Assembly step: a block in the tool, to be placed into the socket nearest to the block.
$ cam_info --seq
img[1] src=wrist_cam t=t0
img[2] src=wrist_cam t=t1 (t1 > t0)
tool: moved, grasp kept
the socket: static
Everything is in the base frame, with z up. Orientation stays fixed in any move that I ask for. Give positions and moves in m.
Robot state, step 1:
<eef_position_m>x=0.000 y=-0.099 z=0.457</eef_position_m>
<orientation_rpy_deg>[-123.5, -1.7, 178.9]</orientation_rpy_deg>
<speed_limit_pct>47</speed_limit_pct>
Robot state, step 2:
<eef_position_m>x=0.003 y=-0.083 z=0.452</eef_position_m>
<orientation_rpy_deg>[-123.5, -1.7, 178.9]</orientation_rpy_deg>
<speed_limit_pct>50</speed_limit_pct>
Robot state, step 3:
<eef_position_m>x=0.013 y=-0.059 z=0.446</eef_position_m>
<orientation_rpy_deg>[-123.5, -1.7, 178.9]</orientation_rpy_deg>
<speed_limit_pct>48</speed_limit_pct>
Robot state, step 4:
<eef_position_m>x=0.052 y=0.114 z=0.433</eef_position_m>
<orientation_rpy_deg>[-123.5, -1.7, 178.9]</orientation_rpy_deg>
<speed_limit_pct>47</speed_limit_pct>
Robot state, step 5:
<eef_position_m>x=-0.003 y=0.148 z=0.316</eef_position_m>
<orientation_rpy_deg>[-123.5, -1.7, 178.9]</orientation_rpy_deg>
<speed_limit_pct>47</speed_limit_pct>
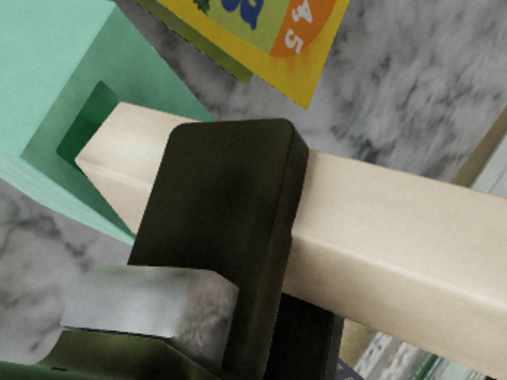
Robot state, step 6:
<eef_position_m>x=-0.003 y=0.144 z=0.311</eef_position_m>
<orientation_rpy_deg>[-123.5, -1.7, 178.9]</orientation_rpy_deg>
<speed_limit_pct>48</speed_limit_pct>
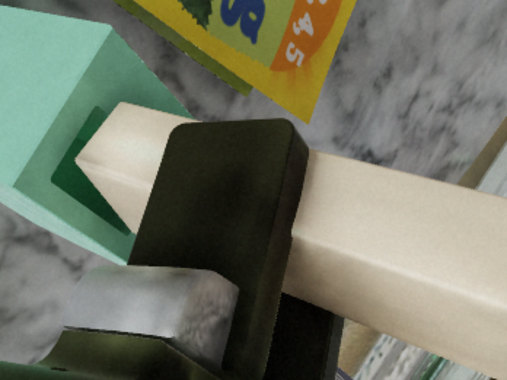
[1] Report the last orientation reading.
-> [-123.5, -1.7, 178.9]

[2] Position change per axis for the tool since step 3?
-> x=-0.016 y=0.203 z=-0.135

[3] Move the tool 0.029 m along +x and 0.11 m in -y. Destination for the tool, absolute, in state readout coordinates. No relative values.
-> x=0.026 y=0.034 z=0.311
